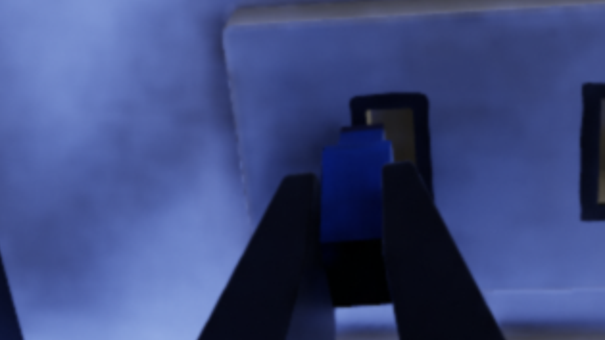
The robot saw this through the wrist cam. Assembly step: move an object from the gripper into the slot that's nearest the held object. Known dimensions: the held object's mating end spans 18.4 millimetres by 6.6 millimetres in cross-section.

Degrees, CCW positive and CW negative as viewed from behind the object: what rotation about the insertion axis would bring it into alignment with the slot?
-3°
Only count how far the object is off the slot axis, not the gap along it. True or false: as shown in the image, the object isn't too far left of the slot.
False
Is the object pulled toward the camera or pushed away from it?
pushed
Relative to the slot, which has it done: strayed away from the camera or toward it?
away
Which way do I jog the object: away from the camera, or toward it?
toward
